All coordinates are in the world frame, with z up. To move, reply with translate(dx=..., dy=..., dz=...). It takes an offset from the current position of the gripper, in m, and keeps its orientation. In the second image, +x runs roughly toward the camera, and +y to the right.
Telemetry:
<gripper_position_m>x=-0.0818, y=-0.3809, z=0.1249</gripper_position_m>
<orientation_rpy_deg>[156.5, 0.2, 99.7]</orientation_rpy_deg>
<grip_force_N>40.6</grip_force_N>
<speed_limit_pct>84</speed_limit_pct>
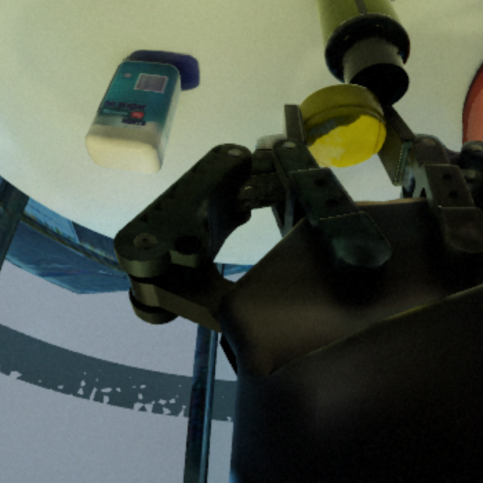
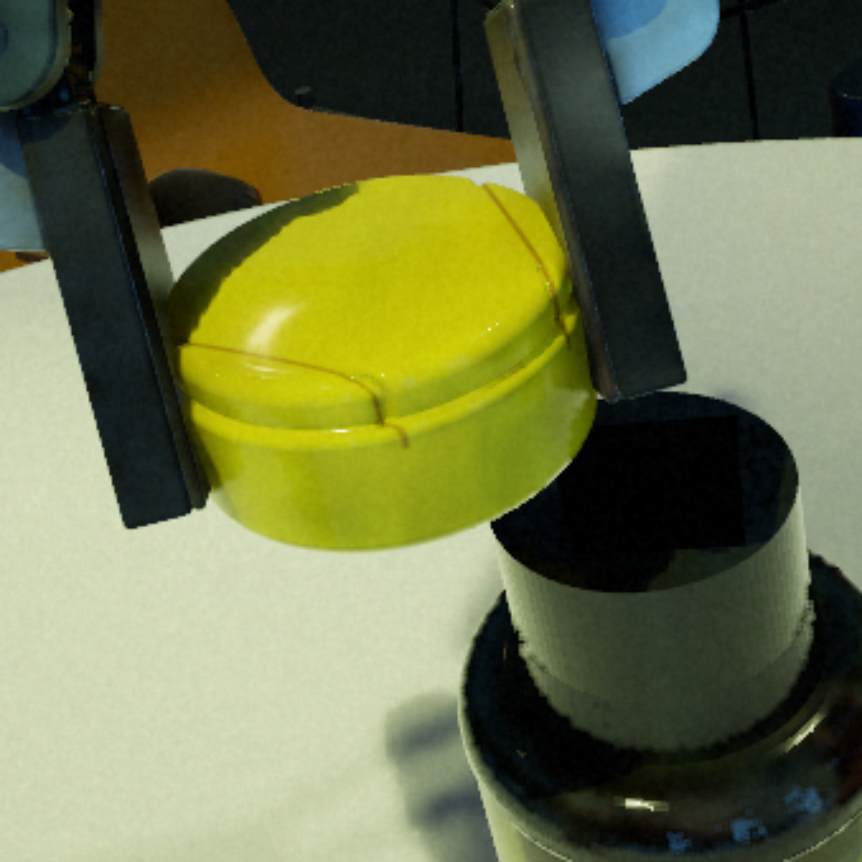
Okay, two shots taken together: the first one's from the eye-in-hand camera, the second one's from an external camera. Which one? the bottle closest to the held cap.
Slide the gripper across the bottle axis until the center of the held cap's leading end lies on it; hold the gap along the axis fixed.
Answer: translate(dx=-0.0054, dy=0.0222, dz=0.0000)
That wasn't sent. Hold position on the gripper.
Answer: translate(dx=0.0000, dy=0.0000, dz=0.0000)
